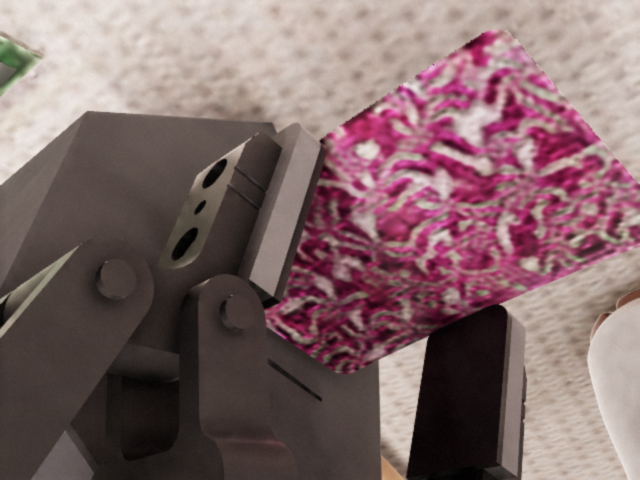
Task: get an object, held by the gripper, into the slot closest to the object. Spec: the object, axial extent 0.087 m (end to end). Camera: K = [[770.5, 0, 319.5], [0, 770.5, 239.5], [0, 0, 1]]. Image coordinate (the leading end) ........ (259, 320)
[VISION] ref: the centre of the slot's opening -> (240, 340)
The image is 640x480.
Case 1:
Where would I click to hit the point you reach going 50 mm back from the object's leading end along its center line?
(427, 229)

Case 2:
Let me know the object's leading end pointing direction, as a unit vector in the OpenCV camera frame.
[-0.71, 0.42, 0.57]

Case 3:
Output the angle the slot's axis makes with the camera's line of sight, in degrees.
54°

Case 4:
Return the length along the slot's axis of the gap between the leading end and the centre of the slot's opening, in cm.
0.3 cm

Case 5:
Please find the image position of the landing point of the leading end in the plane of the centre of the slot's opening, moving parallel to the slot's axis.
(250, 325)

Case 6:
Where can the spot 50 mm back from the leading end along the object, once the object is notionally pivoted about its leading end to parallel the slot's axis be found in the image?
(436, 218)

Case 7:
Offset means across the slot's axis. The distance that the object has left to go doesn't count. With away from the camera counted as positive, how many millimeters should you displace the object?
-6 mm

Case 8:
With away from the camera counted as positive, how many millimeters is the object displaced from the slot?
6 mm

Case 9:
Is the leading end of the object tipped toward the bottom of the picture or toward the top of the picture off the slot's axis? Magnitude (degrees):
Up, 1°

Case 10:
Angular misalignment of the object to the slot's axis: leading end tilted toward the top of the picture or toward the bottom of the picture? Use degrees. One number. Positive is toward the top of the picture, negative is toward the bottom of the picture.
1

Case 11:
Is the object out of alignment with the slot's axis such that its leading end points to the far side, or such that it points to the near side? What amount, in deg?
Far side, 8°

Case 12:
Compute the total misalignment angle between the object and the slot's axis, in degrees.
8°
